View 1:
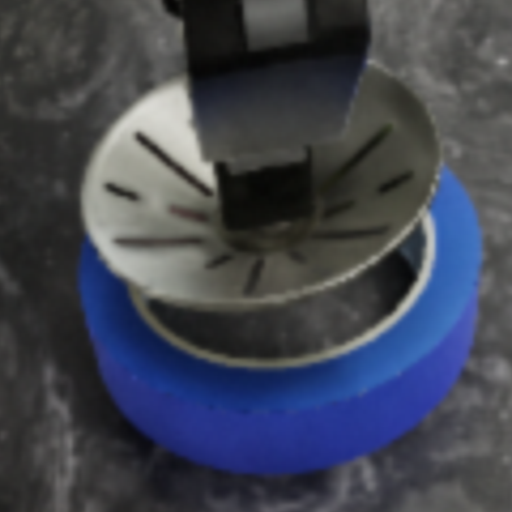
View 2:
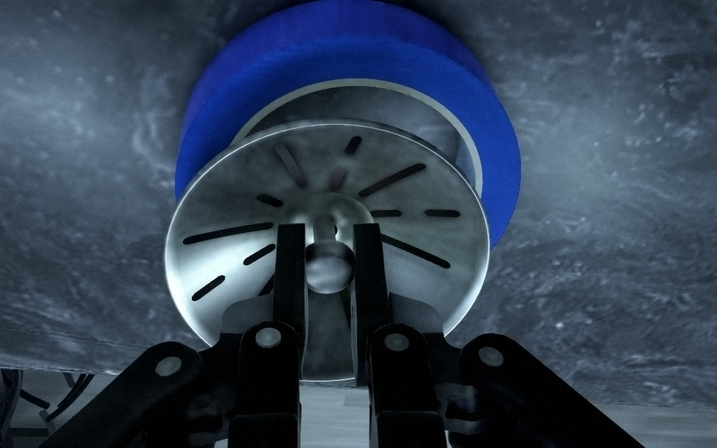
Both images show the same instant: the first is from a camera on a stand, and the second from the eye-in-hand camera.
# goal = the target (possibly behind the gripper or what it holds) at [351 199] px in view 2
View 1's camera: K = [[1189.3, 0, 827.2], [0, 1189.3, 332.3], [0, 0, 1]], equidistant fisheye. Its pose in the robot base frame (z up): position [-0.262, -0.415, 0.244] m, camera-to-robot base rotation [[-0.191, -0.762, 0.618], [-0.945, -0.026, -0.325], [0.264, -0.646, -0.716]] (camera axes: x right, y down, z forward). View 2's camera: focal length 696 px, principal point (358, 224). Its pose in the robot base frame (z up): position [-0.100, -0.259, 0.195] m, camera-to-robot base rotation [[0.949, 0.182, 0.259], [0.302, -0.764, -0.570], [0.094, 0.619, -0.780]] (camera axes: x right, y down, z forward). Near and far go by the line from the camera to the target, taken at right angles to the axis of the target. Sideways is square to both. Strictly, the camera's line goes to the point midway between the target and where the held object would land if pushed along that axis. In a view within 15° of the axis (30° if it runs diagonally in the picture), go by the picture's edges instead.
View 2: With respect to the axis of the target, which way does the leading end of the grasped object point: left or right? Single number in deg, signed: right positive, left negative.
0

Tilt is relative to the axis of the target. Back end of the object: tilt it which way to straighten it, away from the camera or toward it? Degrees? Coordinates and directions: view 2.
Away from the camera, 4°

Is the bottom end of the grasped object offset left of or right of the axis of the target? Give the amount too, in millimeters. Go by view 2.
left, 8.0 mm

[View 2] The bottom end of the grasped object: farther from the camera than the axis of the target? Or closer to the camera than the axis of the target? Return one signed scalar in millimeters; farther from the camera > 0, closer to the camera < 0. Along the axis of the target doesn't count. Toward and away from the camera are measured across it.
-3.4

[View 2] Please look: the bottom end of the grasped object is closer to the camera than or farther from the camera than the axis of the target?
closer

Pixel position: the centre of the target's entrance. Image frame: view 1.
(278, 242)

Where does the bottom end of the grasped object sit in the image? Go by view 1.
(268, 216)

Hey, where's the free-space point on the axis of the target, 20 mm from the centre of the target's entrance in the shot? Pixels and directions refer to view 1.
(273, 183)

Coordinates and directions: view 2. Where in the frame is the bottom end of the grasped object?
(327, 229)

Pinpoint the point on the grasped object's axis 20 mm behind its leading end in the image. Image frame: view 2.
(331, 274)

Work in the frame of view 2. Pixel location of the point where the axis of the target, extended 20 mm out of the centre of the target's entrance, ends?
(357, 241)

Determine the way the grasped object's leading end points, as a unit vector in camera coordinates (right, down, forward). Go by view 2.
[-0.09, -0.56, 0.82]

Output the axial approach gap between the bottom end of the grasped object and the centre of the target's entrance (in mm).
17.2 mm

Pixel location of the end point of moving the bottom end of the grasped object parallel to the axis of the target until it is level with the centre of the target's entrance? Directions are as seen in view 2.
(323, 193)

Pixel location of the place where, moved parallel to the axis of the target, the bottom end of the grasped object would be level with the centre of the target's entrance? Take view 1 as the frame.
(273, 267)

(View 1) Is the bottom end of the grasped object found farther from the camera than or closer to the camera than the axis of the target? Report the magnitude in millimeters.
closer, 8.5 mm

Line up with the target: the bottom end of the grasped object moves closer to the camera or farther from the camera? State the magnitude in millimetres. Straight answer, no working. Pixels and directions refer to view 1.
farther, 8.5 mm
